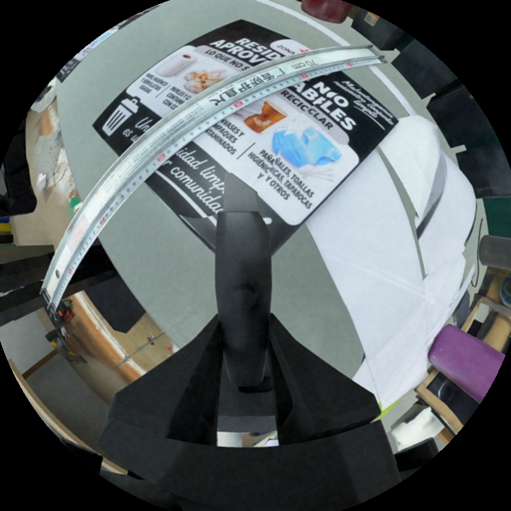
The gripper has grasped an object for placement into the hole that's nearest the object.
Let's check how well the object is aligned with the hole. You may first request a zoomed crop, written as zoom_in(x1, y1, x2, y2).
zoom_in(160, 250, 330, 420)
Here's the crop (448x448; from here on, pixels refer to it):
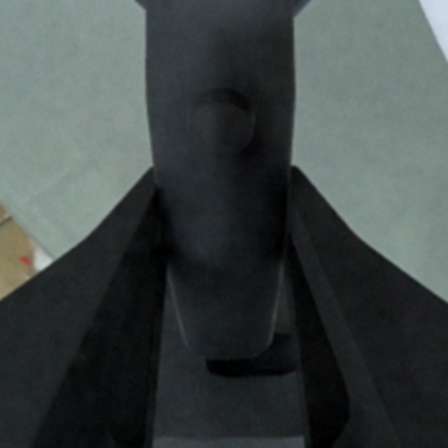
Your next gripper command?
Tilt the object's back end 14° away from the camera, pivoting on its leading end. Move the object 7.3 mm right and 3.8 mm away from the camera. Then push it straight in.
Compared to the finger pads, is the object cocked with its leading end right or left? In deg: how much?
0°
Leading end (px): (227, 345)
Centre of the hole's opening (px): (252, 354)
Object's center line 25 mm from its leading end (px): (226, 300)
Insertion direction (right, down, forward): [-0.01, 0.99, 0.13]
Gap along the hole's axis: 8.0 mm
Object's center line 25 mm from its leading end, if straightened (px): (226, 284)
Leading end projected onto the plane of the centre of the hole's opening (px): (228, 362)
